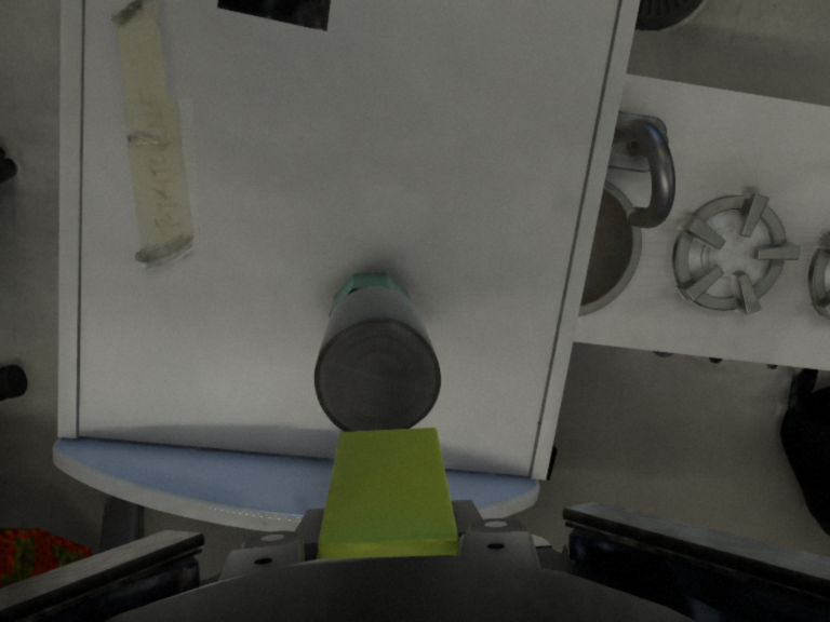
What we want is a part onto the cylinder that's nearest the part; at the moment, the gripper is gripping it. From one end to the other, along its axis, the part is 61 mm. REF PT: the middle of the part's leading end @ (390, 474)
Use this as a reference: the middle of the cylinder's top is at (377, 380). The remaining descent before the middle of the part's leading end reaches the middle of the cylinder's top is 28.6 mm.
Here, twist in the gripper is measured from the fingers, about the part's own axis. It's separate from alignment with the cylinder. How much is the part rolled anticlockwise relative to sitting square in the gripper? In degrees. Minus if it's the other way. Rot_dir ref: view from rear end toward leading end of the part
0

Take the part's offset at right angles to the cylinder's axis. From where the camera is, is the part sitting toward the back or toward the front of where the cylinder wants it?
back

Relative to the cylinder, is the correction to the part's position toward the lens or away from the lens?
Toward the lens

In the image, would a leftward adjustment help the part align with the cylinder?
Yes

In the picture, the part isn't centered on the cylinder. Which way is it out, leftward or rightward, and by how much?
Rightward, 2 mm

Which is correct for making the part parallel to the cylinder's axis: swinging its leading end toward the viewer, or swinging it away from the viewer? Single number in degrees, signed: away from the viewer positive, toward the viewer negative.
-2

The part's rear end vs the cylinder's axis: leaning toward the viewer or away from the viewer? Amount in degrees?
2° toward
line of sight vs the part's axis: 26°
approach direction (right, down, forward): [-0.08, -0.23, 0.97]
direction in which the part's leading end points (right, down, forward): [-0.04, -0.20, 0.98]
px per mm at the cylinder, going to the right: 2.9
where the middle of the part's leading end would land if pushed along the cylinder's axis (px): (387, 434)
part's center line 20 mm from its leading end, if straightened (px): (393, 509)
